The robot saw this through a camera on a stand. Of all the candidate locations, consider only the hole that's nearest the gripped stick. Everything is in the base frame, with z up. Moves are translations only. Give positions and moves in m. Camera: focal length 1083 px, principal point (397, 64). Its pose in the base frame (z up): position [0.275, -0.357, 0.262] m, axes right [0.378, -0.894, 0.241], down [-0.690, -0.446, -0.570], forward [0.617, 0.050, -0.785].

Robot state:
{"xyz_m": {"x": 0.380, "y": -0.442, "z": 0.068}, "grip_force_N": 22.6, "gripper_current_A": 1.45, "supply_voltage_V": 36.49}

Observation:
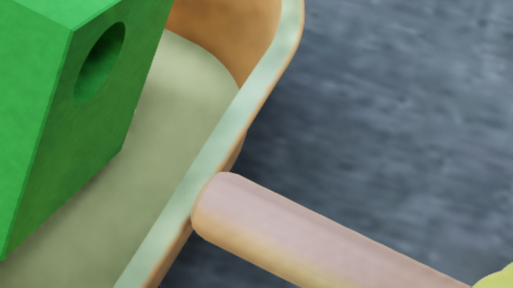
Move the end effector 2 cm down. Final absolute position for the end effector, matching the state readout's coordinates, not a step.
{"x": 0.380, "y": -0.442, "z": 0.048}
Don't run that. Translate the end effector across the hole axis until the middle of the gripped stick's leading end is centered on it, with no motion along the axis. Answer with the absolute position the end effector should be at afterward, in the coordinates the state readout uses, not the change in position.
{"x": 0.396, "y": -0.442, "z": 0.071}
